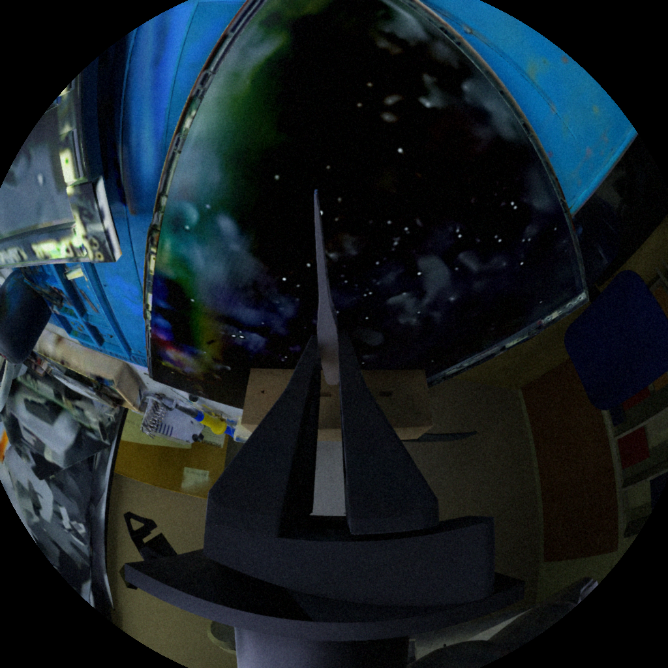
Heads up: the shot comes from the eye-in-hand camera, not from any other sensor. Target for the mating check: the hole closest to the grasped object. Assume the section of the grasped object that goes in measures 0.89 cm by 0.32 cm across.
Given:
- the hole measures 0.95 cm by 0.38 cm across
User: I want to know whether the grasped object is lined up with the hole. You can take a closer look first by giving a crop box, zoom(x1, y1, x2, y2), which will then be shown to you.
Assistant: zoom(270, 320, 370, 420)
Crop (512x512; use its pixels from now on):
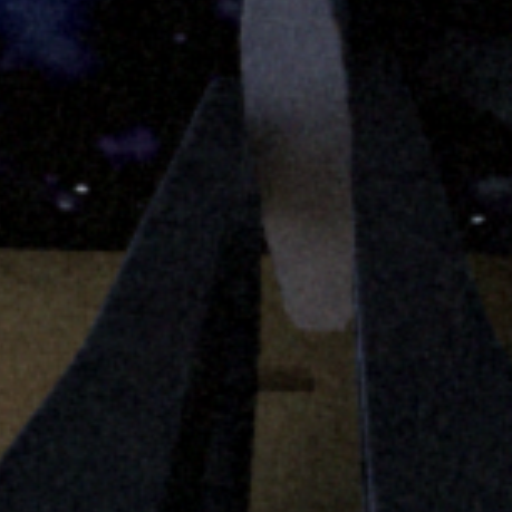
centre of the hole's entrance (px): x=276, y=378
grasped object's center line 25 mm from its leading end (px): x=313, y=243
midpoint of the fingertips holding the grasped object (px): x=304, y=104
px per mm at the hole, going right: 7.9
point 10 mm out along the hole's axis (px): x=271, y=347
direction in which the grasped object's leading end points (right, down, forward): [0.03, 0.49, 0.87]
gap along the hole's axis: 10.5 mm
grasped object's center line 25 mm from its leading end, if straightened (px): x=316, y=221
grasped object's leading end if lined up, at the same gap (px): x=271, y=346
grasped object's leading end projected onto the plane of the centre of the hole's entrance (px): x=323, y=354
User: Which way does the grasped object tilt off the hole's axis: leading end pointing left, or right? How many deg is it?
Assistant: 1° right
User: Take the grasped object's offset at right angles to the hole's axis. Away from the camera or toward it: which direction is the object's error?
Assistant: Away from the camera.
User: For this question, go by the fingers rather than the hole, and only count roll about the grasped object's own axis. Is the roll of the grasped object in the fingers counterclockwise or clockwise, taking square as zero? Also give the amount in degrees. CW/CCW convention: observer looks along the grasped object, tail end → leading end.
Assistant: 0°
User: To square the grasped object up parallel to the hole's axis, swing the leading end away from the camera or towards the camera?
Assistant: towards
